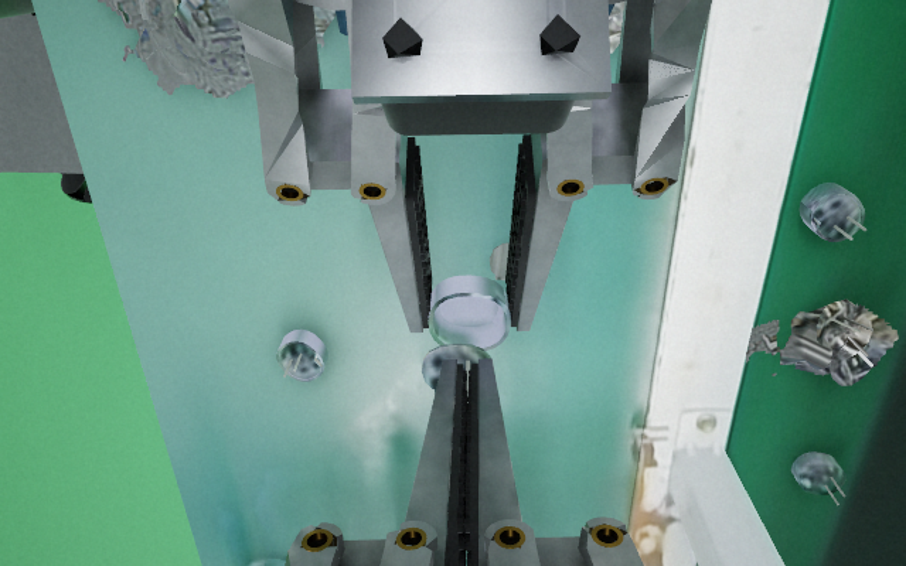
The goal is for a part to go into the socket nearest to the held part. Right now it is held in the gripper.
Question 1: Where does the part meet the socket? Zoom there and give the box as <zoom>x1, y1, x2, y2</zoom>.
<zoom>330, 240, 560, 470</zoom>
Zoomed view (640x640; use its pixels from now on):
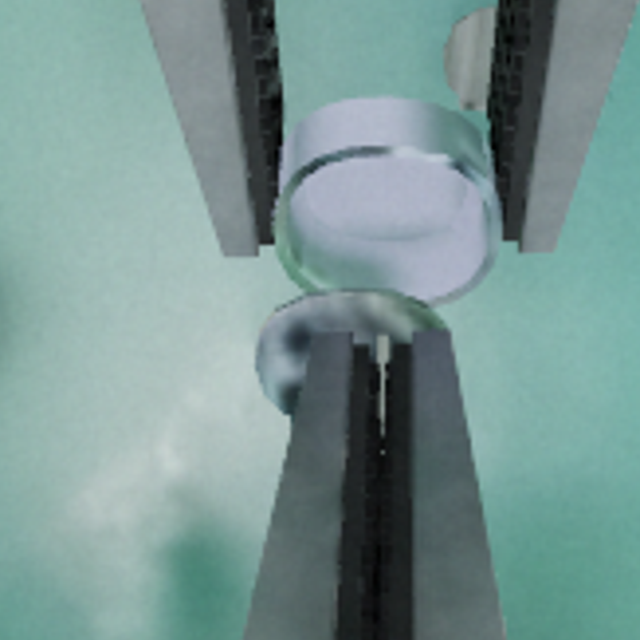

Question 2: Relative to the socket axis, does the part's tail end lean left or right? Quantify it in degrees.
left, 1°

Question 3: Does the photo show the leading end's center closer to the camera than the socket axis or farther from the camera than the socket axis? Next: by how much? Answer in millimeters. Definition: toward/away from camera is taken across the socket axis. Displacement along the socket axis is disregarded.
farther, 15.8 mm

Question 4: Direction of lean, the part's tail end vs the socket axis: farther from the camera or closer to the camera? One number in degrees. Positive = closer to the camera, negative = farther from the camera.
0

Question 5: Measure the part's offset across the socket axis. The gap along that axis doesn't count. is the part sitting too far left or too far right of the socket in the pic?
too far left

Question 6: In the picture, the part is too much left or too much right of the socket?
Too much left

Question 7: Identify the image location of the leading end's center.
x=354, y=356

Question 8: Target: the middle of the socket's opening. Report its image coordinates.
x=388, y=229

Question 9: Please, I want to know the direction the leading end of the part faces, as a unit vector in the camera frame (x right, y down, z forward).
[0.03, -0.47, 0.88]

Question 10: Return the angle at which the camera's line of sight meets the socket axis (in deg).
32°

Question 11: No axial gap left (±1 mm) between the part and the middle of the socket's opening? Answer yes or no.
no

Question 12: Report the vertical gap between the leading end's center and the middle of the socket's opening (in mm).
3.2 mm

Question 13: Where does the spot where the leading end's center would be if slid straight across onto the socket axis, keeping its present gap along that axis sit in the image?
x=388, y=244
